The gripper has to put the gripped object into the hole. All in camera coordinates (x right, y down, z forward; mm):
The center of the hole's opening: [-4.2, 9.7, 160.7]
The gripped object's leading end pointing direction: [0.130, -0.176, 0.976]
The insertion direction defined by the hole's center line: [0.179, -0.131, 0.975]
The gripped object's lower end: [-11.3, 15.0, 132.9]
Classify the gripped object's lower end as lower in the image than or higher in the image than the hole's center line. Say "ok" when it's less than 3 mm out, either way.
ok
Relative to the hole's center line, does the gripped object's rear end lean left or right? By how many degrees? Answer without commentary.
right, 3°
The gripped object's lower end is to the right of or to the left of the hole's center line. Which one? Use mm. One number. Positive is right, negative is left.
-2
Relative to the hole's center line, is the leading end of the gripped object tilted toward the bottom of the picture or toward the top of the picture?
up
